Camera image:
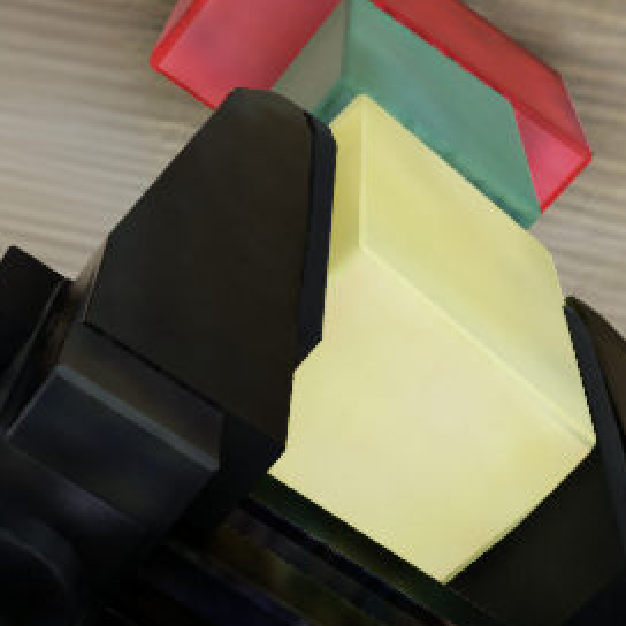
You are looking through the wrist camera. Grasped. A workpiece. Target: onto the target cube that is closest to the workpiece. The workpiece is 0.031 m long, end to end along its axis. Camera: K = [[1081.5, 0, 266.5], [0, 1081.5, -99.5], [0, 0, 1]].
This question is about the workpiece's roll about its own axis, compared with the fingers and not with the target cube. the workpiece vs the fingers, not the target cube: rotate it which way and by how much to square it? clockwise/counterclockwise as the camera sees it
counterclockwise, 7°
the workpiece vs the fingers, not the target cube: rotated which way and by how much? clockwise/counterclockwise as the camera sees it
clockwise, 7°
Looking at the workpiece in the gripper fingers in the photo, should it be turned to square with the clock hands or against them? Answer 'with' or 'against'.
against
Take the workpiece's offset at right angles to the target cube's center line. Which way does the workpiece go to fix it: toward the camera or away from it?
Away from the camera, 0.8 mm.
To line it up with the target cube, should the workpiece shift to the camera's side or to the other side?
the other side
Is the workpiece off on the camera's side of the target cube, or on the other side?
the camera's side
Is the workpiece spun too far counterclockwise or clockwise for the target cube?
Clockwise
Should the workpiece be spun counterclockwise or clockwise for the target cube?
Counterclockwise
